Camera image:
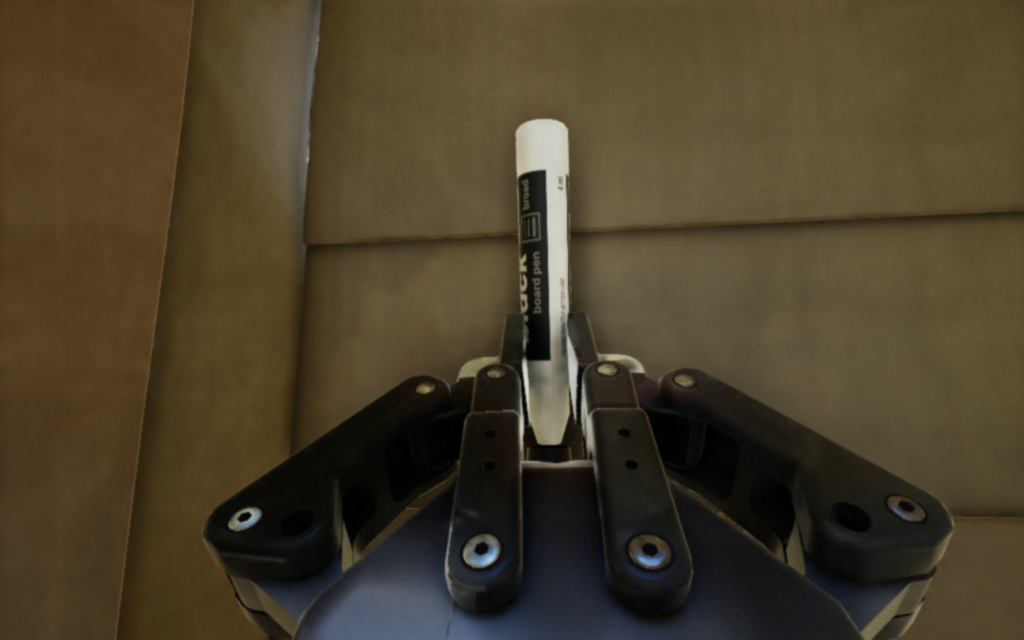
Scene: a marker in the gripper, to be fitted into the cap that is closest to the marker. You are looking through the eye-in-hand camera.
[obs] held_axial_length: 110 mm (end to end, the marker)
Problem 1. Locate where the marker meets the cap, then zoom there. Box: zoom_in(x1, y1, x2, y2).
zoom_in(480, 310, 660, 490)
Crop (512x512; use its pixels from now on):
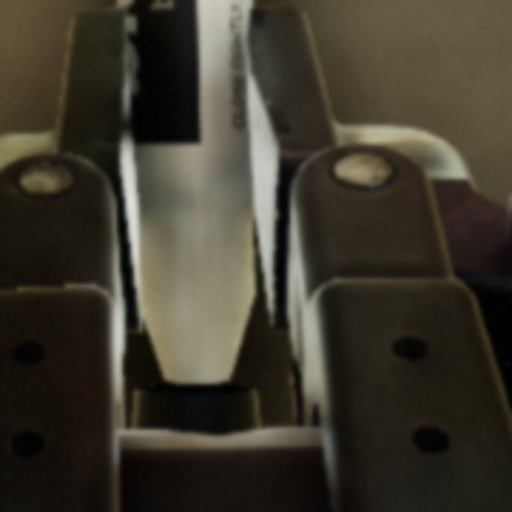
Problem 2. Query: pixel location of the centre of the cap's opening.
(195, 391)
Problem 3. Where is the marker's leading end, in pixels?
(197, 377)
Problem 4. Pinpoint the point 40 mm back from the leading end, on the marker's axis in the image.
(189, 47)
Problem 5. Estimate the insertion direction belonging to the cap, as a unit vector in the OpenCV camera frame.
[0.01, 0.98, -0.18]
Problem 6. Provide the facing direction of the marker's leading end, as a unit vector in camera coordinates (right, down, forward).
[0.02, 1.00, -0.05]
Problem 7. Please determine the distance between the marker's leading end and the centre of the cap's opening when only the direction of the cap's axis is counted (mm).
1.9 mm
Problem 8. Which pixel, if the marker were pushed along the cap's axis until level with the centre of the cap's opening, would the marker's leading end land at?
(197, 393)
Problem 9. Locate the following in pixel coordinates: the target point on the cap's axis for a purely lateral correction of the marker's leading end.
(195, 375)
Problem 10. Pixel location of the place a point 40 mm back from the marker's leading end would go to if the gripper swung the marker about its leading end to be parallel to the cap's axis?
(191, 51)
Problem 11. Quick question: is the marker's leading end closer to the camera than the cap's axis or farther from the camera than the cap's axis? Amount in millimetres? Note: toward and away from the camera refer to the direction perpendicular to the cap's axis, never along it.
Can't tell exactly from this view: probably between 12.0 mm closer and 5.0 mm farther. A closer look or another angle would help.
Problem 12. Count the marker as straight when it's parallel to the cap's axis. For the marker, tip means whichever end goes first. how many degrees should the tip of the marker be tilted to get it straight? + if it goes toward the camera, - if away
+8°
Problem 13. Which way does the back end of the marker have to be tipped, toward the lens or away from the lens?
Away from the lens
